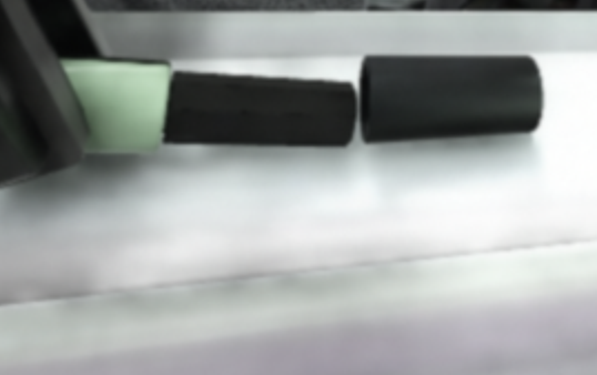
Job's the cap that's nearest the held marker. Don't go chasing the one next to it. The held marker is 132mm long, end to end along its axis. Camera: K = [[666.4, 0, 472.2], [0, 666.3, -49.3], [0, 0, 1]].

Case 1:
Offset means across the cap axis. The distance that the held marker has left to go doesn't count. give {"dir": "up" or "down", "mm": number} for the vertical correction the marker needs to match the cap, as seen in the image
{"dir": "up", "mm": 3.1}

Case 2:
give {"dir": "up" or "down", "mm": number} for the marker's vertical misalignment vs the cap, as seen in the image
{"dir": "down", "mm": 3.1}

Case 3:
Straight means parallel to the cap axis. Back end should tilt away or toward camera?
away

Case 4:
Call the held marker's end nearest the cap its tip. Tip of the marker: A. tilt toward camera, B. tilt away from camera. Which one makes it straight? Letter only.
A

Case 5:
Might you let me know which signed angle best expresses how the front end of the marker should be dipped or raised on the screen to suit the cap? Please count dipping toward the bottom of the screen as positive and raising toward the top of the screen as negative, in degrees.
-5°

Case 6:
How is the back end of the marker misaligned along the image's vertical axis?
Tilted up
